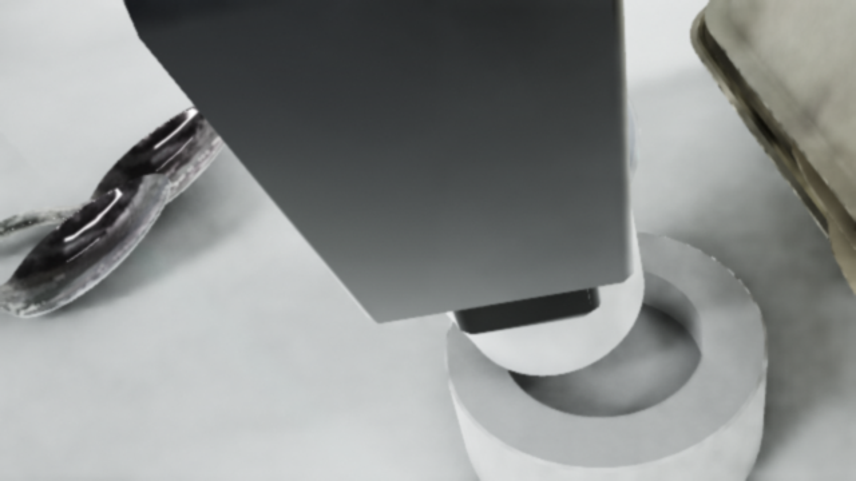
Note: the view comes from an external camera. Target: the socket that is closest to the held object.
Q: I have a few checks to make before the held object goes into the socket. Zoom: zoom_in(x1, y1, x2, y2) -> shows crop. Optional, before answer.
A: zoom_in(360, 41, 800, 481)
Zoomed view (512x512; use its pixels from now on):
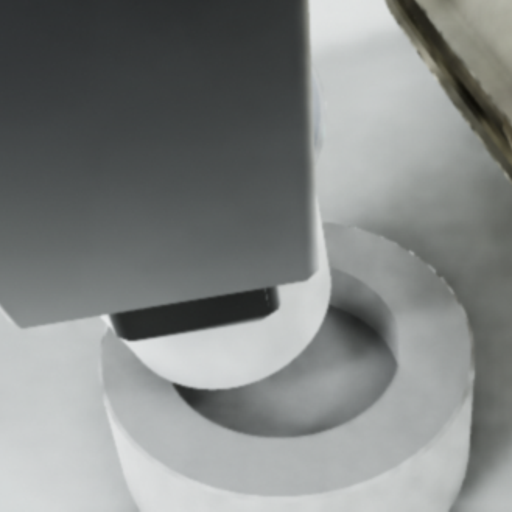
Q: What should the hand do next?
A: Tilt the held object's back end 10° right and 11° away from the camera, pivoting on its lower end. Shift the held object 8.4 mm right and 7.3 mm towards the camera. Then push it straight in.
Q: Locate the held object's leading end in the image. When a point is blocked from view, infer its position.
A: [223, 294]
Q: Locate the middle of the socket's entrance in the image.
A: [279, 342]
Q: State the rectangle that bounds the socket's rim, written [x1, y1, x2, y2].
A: [164, 260, 401, 437]
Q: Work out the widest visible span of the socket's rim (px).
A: 237 px
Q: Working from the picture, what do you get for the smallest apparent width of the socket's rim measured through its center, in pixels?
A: 176 px
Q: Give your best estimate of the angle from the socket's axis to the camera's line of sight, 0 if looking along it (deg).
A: 41°
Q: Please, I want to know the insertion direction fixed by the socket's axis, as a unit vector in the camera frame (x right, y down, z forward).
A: [0.19, 0.73, 0.66]
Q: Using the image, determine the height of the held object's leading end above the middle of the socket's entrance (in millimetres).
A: 5.8 mm
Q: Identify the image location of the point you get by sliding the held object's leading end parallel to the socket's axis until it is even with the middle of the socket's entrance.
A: [227, 316]
